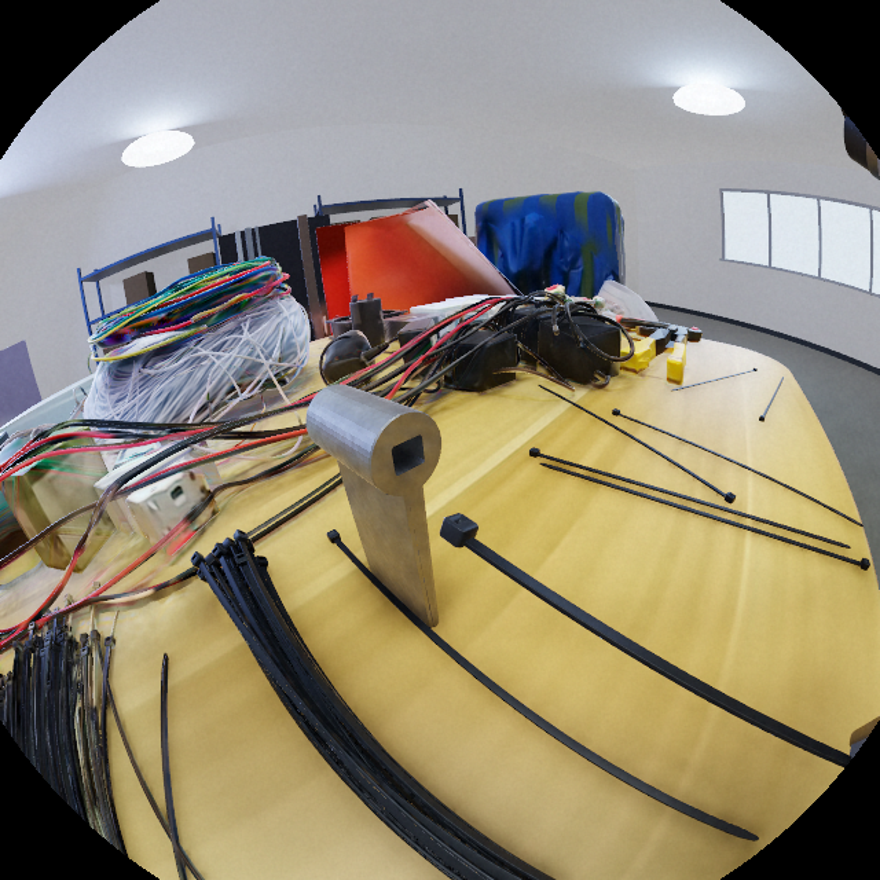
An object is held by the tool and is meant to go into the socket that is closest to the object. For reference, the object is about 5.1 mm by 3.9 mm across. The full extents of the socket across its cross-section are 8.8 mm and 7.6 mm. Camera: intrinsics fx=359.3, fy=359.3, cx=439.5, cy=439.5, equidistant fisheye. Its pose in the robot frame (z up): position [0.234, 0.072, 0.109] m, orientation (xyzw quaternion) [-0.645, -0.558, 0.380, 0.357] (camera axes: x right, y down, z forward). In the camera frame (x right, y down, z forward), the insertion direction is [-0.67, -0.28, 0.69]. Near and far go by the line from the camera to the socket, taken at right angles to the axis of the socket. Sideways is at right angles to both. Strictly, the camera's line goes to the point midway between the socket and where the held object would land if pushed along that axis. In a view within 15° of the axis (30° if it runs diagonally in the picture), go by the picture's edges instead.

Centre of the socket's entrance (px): (408, 455)
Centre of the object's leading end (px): (448, 522)
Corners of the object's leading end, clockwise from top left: (441, 516), (459, 511), (454, 527), (436, 534)
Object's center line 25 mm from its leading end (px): (561, 599)
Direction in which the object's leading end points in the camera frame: [-0.70, -0.39, 0.60]
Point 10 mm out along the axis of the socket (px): (437, 470)

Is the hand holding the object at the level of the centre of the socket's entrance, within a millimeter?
No
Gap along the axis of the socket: 20.6 mm
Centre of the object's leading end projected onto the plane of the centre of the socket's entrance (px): (385, 482)
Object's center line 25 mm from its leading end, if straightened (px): (562, 590)

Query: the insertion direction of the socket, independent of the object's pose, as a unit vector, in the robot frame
[-0.80, -0.61, 0.00]

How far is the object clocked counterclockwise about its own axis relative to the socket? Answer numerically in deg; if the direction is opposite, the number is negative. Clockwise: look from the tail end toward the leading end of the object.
-20

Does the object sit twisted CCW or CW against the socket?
It sits twisted 20° CW.

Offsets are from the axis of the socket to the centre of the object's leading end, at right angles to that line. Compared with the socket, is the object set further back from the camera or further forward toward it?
Further forward

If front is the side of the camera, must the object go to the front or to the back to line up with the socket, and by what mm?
To the back, 2.1 mm.

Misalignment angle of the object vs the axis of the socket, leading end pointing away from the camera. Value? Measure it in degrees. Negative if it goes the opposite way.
-7

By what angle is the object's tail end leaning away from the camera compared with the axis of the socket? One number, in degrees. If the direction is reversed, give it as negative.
7

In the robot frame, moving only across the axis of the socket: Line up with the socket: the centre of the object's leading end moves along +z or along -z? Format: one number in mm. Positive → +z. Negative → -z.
3.6

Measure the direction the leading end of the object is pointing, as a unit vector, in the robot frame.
[-0.77, -0.62, 0.13]

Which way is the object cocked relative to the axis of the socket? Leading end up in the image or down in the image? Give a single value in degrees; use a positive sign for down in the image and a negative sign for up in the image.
-4

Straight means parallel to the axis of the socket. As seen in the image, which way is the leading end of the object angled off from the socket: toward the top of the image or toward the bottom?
top

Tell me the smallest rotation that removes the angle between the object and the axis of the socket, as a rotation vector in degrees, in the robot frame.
[5, -6, -2]
